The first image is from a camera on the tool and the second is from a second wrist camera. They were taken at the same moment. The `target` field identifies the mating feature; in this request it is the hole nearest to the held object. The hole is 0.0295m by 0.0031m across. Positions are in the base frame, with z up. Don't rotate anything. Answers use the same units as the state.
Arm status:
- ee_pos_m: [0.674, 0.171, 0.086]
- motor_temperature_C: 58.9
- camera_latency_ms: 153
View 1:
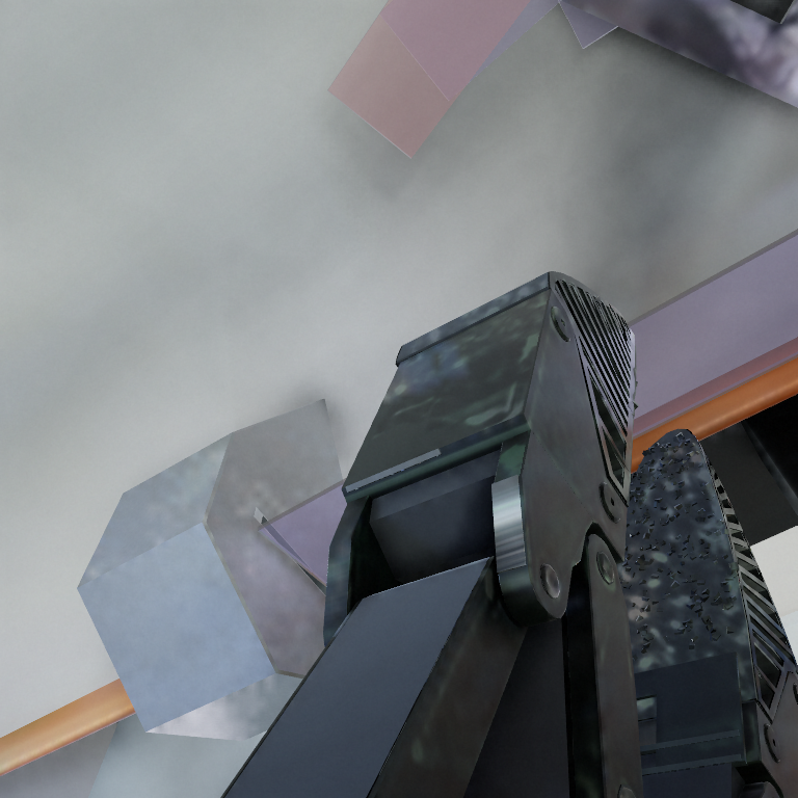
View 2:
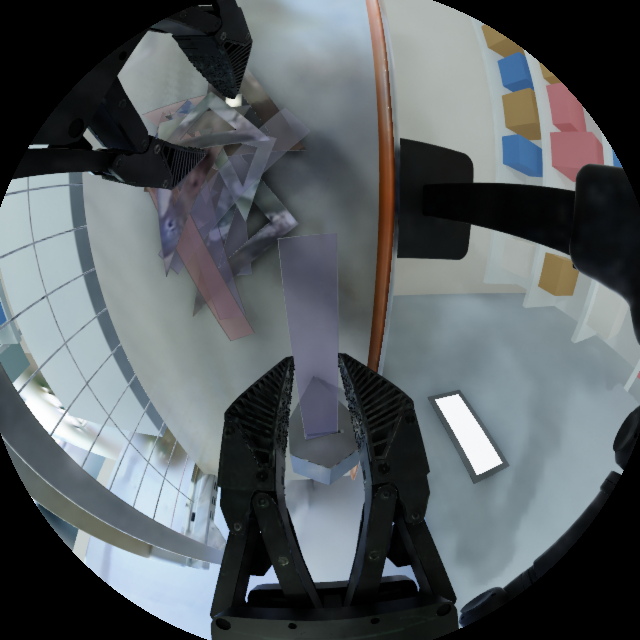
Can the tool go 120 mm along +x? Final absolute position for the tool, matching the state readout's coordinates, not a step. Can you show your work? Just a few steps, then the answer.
Now at [0.674, 0.171, 0.086]
Move by [0.120, 0.000, 0.000]
x: 0.674 + 0.120 = 0.794
y: 0.171 + 0.000 = 0.171
z: 0.086 + 0.000 = 0.086
Final answer: [0.794, 0.171, 0.086]
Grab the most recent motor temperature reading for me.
58.9 C
